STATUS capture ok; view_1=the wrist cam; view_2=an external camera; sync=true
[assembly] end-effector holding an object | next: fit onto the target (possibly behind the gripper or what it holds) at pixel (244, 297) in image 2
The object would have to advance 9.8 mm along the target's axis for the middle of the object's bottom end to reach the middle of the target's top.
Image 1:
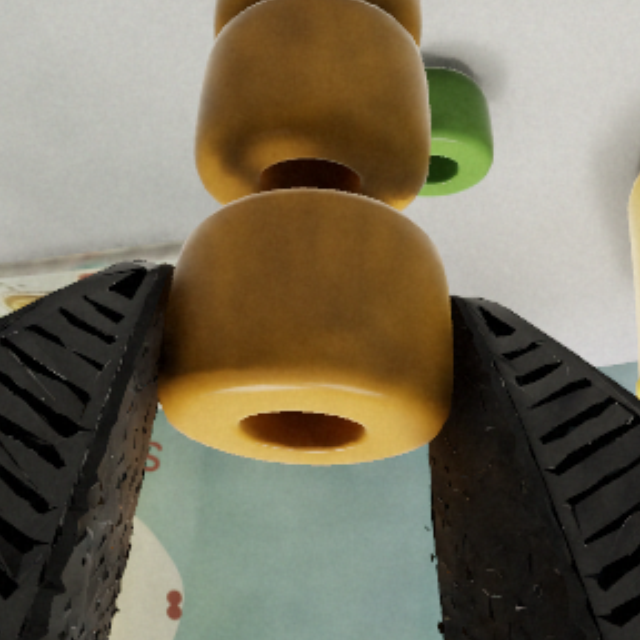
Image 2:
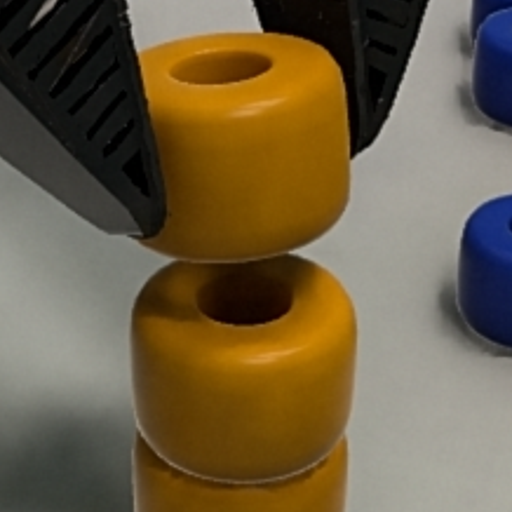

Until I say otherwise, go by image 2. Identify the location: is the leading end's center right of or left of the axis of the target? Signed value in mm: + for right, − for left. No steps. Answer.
-1.1

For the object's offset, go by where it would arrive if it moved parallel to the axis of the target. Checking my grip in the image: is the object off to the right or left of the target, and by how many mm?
Left, 1.1 mm

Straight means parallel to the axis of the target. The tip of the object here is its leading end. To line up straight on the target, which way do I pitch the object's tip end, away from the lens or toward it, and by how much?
Away from the lens, 5.6°

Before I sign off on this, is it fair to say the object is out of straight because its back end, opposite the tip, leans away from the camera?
Yes

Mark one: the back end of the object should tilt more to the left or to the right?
right

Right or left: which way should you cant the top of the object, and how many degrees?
Right, 5.6 degrees

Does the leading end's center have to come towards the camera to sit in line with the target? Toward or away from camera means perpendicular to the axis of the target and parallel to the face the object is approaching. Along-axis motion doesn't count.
yes
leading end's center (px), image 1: [312, 258]
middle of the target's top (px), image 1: [309, 187]
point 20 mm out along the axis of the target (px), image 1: [300, 357]
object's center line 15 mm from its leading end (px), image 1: [304, 392]
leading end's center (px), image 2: [235, 219]
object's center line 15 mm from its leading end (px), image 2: [223, 99]
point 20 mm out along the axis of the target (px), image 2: [245, 150]
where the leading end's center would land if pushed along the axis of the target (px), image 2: [235, 288]
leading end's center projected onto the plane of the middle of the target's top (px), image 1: [316, 178]

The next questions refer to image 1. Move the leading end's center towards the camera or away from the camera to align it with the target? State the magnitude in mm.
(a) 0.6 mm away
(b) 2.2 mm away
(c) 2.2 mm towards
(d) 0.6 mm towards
b
